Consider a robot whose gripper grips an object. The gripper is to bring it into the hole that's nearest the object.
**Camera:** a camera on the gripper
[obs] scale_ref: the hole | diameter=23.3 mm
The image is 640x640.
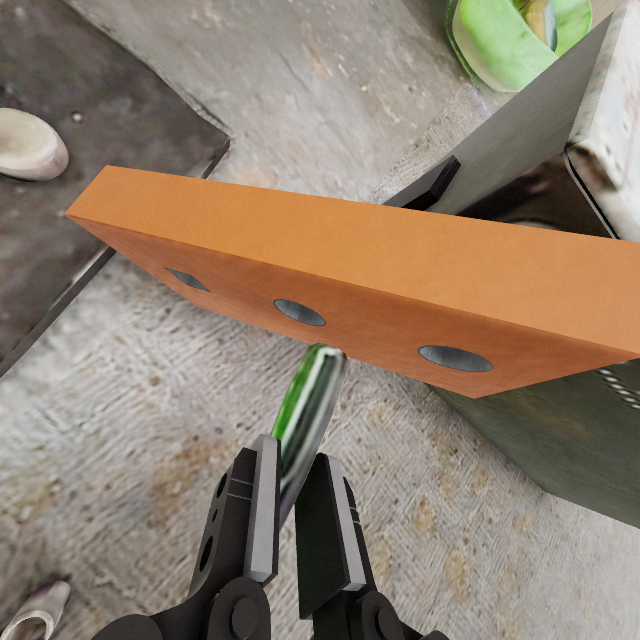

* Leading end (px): [331, 349]
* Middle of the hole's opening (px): [299, 313]
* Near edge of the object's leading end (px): [334, 346]
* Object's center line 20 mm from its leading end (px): [313, 393]
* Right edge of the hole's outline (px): [323, 323]
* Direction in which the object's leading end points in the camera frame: [0.38, -0.88, 0.29]
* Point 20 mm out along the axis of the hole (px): [281, 354]
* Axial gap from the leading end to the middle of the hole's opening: 1.00 cm
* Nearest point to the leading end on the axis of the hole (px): [290, 333]
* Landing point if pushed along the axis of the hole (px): [338, 328]
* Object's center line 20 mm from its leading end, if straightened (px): [314, 394]
